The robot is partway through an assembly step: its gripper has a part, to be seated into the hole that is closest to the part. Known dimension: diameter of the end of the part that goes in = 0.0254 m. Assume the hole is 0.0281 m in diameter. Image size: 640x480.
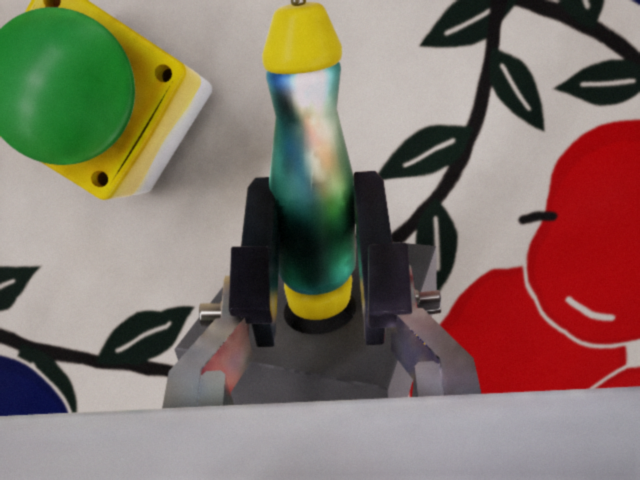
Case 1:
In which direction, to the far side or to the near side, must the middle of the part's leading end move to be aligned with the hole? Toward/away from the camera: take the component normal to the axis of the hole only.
Far side
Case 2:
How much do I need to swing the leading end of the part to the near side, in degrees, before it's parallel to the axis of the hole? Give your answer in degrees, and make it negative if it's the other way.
-3
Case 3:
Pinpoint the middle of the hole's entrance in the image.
(319, 308)
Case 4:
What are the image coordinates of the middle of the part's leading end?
(319, 303)
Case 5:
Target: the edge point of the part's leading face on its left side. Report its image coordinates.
(289, 307)
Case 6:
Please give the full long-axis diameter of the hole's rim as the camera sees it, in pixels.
73
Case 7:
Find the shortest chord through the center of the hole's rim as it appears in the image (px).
48
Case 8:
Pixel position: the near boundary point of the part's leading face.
(322, 322)
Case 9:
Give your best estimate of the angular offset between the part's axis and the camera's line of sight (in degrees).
54
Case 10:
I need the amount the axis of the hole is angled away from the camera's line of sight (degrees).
51
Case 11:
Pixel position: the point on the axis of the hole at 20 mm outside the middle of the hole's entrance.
(313, 265)
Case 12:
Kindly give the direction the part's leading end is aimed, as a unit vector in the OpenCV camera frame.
[0.11, 0.86, 0.49]
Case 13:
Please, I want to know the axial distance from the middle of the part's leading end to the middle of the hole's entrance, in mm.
4
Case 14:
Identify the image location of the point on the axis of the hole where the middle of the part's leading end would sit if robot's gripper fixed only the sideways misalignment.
(318, 300)
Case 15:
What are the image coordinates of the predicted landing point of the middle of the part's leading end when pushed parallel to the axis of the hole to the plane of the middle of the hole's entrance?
(321, 311)
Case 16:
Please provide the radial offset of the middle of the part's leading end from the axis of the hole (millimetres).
2
